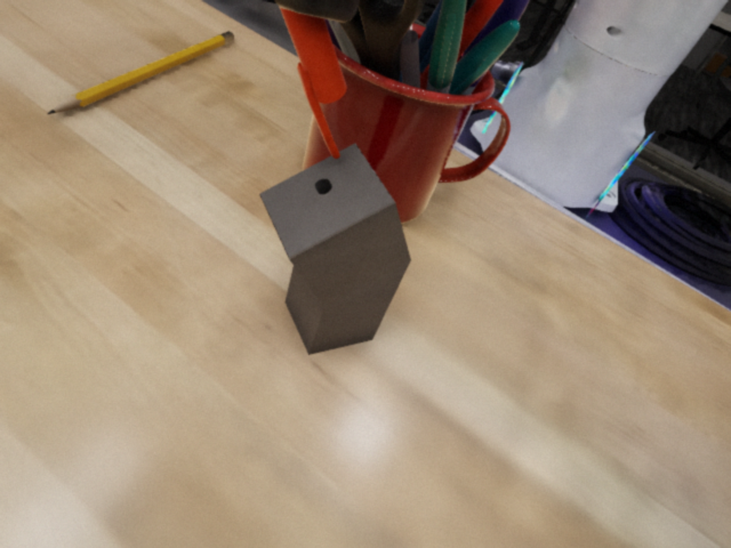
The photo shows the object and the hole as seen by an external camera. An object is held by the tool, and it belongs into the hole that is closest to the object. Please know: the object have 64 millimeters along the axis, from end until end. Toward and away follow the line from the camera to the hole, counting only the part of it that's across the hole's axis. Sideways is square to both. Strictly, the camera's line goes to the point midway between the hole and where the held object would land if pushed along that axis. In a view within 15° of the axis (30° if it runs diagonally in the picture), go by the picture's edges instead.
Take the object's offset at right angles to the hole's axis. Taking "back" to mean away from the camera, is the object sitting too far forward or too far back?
too far back
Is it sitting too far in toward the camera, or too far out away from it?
Too far out away from it
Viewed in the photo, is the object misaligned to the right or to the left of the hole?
Right
